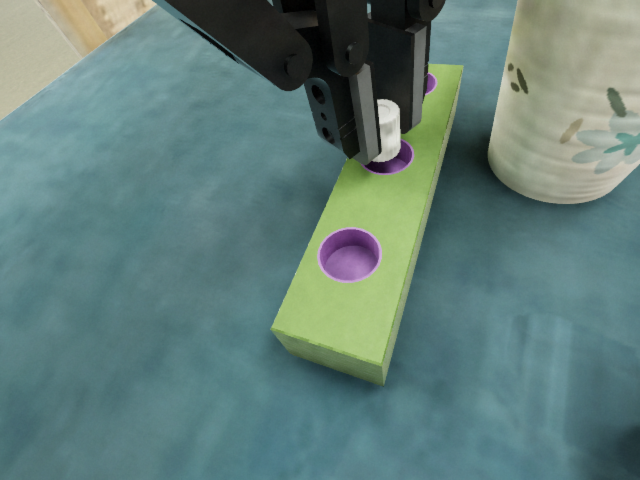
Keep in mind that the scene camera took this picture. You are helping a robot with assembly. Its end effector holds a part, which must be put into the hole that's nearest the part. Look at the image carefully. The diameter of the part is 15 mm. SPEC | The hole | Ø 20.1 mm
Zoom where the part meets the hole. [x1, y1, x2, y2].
[320, 80, 430, 190]
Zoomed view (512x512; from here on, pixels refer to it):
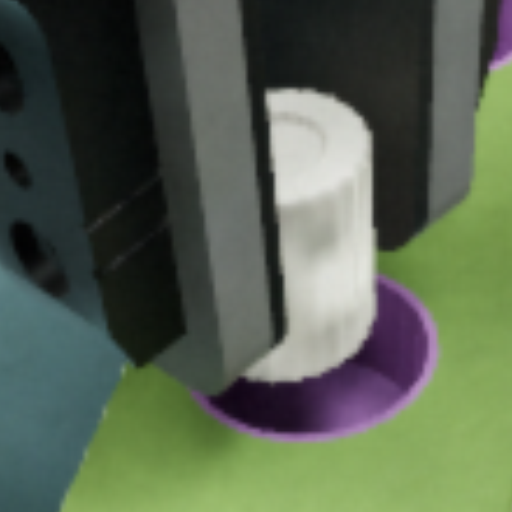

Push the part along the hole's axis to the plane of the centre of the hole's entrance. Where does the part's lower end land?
(284, 343)

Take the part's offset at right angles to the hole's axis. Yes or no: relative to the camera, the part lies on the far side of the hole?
Yes

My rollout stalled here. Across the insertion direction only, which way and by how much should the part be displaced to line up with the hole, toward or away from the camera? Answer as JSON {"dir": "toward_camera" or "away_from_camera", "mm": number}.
{"dir": "toward_camera", "mm": 0.9}

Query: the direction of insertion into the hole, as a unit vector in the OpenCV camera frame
[0.16, 0.55, 0.82]

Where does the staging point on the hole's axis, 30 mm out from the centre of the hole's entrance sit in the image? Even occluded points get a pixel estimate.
(303, 33)

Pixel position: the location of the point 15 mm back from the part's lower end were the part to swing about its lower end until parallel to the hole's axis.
(279, 173)

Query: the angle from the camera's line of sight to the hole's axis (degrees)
46.7°

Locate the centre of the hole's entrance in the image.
(307, 349)

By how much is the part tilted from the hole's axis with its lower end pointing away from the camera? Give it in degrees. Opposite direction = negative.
1.0

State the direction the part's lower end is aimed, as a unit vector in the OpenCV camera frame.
[0.17, 0.53, 0.83]

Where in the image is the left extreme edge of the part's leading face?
(194, 326)

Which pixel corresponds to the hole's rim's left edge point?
(189, 356)

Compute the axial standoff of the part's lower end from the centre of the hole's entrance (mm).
2.6 mm

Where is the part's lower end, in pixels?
(283, 320)
